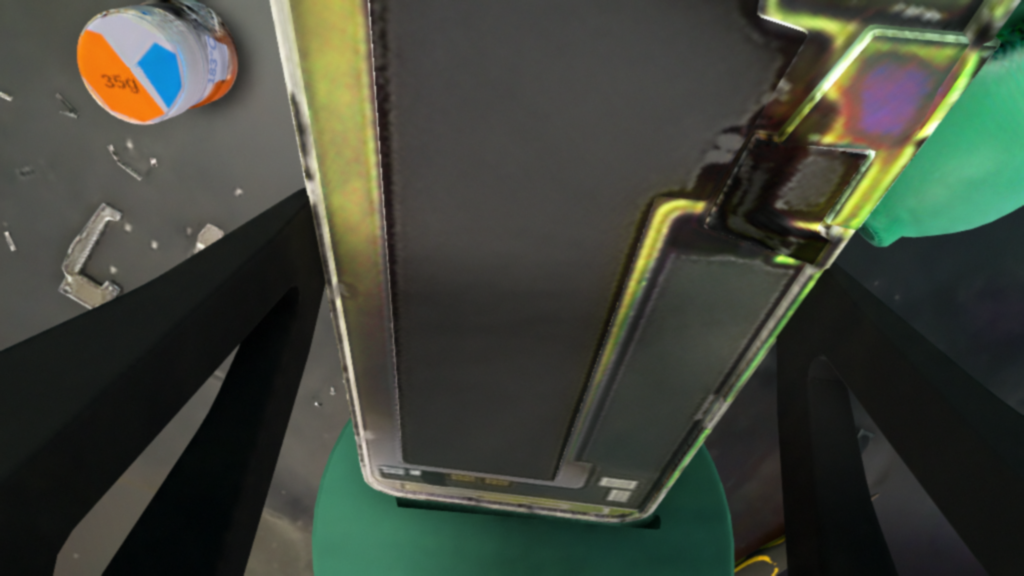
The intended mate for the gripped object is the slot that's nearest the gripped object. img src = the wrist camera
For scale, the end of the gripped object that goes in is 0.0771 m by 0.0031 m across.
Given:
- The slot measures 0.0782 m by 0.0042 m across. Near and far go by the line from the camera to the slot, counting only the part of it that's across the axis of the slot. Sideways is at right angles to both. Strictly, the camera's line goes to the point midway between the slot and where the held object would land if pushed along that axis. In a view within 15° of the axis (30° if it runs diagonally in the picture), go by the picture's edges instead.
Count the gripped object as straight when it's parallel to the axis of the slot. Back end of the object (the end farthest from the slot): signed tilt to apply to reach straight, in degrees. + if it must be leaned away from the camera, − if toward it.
-6°
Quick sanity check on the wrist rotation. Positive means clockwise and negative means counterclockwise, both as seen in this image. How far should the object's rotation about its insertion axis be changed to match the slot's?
-2°
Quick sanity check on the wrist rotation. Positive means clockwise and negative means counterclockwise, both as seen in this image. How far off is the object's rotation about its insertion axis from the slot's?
2°
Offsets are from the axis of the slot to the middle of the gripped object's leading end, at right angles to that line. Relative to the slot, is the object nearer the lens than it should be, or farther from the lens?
Nearer
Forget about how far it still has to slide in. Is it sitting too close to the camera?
Yes
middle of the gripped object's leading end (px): x=502, y=505
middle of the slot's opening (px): x=529, y=511
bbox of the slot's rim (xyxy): [393, 491, 660, 529]
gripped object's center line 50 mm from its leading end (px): x=527, y=418
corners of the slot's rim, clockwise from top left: x=395, y=491, x=659, y=515, x=660, y=529, x=393, y=506
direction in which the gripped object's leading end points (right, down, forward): [-0.12, 0.64, 0.76]
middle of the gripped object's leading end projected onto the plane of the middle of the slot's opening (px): x=498, y=516
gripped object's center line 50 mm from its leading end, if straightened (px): x=526, y=444
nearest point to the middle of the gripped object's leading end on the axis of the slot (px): x=535, y=500
